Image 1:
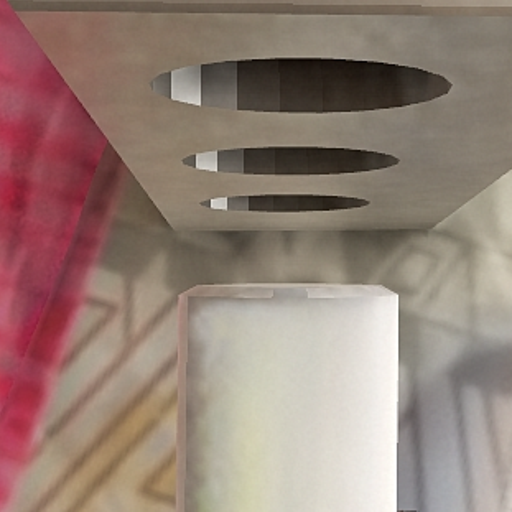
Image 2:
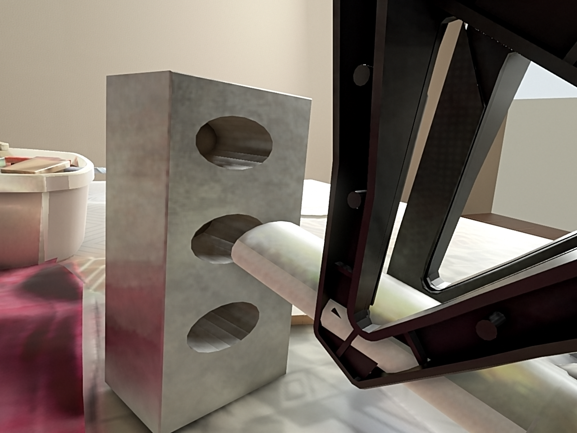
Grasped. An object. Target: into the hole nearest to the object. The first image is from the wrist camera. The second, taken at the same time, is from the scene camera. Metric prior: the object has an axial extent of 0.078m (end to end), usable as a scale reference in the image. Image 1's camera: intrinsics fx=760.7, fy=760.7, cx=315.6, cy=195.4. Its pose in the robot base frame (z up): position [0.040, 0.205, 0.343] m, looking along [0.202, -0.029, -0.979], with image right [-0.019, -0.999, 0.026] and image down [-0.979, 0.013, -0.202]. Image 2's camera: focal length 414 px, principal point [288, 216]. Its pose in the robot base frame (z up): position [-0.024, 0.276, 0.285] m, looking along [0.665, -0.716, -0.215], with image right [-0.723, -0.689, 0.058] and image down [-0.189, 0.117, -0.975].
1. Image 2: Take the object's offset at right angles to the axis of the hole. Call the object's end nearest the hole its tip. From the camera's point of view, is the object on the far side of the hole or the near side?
The near side
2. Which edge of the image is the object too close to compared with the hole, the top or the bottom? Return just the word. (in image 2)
top
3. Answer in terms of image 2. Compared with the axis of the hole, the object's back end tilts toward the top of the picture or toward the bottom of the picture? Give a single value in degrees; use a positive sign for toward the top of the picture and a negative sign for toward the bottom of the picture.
-10
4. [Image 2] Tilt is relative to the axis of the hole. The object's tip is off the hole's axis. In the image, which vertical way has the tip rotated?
Up
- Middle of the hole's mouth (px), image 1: [291, 162]
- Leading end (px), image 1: [289, 283]
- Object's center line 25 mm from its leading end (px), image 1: [287, 502]
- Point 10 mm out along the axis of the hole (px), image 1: [292, 243]
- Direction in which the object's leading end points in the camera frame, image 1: [0.01, -1.00, 0.02]
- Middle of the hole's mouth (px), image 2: [231, 238]
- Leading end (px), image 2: [267, 243]
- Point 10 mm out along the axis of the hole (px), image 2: [255, 247]
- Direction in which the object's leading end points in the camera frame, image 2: [-0.68, -0.36, 0.63]
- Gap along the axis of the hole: 1.50 cm
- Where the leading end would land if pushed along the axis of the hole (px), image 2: [230, 230]
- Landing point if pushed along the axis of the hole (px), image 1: [288, 157]
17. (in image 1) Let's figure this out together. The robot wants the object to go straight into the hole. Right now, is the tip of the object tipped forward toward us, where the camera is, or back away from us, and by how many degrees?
Forward toward us, 10 degrees.
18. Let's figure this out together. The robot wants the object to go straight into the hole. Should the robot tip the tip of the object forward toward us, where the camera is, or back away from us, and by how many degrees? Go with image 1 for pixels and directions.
Back away from us, 10 degrees.
